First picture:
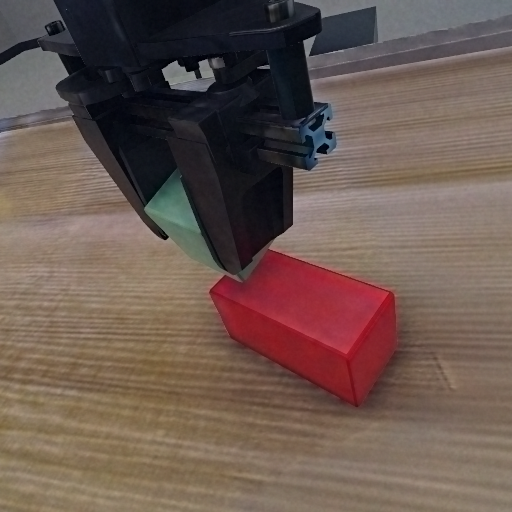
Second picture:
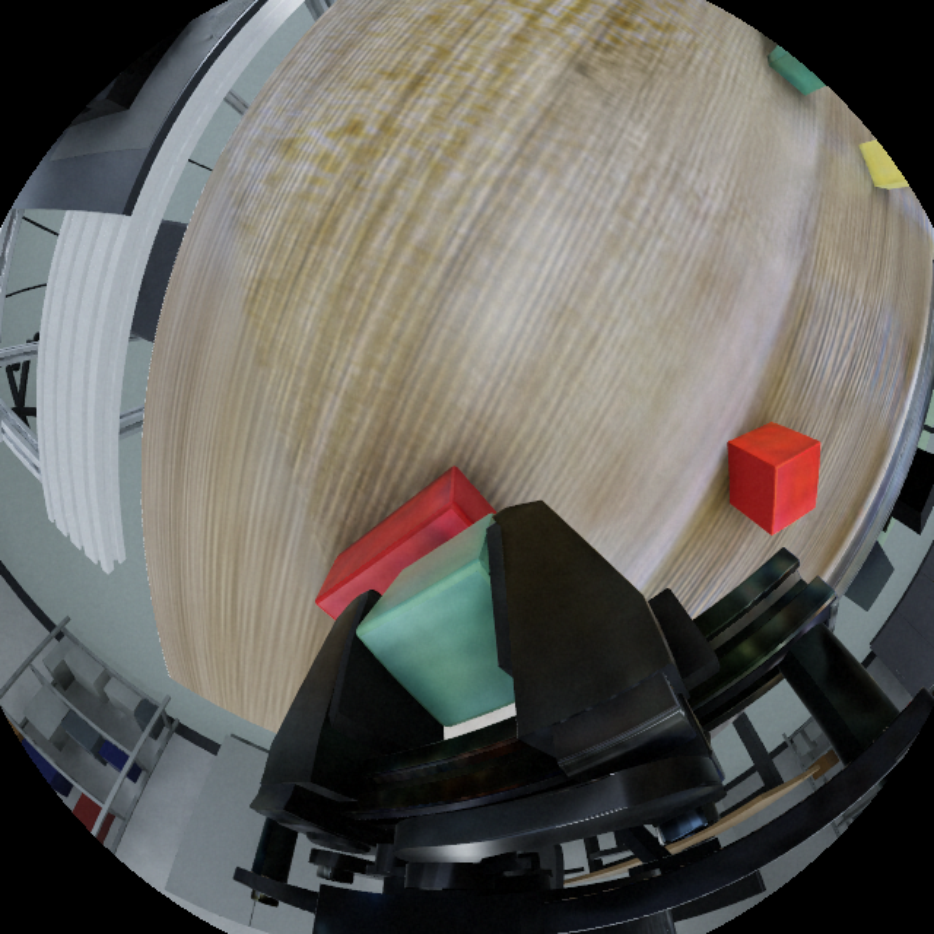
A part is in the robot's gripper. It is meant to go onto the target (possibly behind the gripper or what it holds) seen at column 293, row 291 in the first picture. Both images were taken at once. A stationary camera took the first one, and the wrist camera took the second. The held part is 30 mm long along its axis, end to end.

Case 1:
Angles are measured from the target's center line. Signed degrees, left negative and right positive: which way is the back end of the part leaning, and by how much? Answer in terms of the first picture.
-12°

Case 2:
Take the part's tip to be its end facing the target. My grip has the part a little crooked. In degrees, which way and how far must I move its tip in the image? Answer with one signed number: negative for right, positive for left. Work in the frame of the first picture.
12°

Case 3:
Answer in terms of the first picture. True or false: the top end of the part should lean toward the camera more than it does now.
False

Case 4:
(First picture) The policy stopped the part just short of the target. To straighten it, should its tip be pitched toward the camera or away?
Its tip should be pitched toward the camera.

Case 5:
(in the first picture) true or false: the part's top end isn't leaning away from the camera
true

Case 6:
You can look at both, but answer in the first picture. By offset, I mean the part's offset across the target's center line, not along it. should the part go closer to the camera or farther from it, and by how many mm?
closer to the camera, 20.9 mm

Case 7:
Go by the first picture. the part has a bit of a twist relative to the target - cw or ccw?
cw

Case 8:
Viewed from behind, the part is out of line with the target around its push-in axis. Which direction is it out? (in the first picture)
Clockwise

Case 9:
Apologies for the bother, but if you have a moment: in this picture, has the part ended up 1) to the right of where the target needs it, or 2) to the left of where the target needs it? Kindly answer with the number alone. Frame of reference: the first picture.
2

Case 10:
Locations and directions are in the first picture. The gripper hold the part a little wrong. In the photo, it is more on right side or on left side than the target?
Left side
